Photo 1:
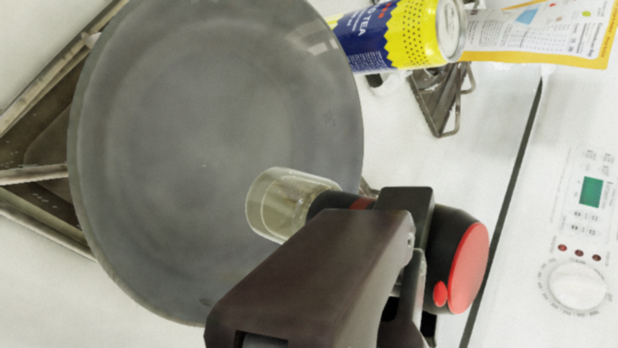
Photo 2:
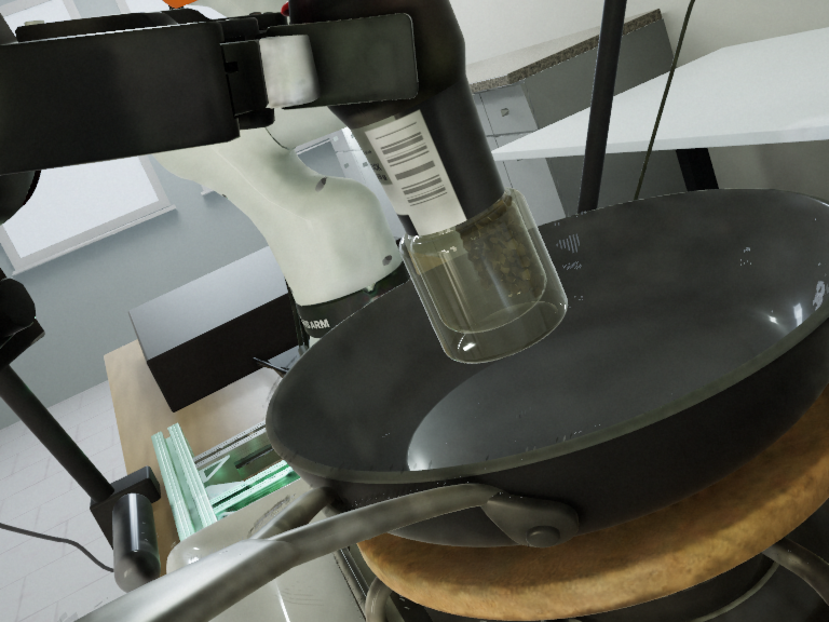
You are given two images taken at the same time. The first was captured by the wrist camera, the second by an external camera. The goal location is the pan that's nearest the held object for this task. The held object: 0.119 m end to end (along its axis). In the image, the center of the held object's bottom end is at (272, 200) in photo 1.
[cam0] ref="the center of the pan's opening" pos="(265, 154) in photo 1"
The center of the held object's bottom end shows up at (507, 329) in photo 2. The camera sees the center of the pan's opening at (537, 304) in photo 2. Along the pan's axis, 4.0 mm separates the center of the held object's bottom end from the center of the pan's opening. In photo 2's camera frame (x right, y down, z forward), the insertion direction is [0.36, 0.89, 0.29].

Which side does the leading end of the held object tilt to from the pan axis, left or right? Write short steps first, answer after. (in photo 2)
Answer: Leading end at (507, 329)
50 mm back along its center line: (446, 191)
If it were straight, that would be at (454, 185)
The difference has a component of 9.4 px left
At about 3.3 px/mm, that's 9.4 / 3.3 = 2.8 mm
Its rear end leans asin(2.8 / 50) = 3° that way, so its leading end points right
Final answer: Right

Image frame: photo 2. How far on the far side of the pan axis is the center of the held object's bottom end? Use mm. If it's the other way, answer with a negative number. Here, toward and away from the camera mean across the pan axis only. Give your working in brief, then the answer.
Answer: Photo 2: leading end at (507, 329), pan at (537, 304)
Photo 1: leading end at (272, 200), pan at (265, 154)
Let g be the gap along the axis, d the offset away from photo 2's camera, and s the offset to the right in photo 2
s ≈ -12.3 mm
In photo 2 it looks -4.6 mm out along the axis: 0.94 g + 0.33 d + 0.01 s = -4.6
In photo 1 it looks 27.5 mm across the axis (down is positive): -0.82 d - 0.57 s = 27.5
Solving: g = 4.0 mm, d = -25.0 mm
Final answer: -25.0

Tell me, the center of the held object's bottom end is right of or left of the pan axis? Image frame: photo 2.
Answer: Left

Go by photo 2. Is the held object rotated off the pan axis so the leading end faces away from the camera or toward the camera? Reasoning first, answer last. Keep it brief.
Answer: Leading end at (507, 329)
50 mm back along its center line: (446, 191)
If it were straight, that would be at (454, 185)
The difference has a component of 2.0 px toward the camera
At about 0.57 px/mm, that's 2.0 / 0.57 = 3.5 mm
Its rear end leans asin(3.5 / 50) = 4° that way, so its leading end points away from the camera
Final answer: Away
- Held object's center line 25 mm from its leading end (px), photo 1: (301, 210)
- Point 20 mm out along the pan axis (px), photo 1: (289, 156)
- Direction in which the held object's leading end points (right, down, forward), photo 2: [0.41, 0.84, 0.35]
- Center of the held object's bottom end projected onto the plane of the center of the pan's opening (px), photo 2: (511, 340)
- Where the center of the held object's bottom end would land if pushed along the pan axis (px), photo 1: (267, 199)

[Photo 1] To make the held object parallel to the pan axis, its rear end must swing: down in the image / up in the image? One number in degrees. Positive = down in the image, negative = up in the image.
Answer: -5

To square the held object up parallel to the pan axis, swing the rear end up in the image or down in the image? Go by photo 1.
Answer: Up
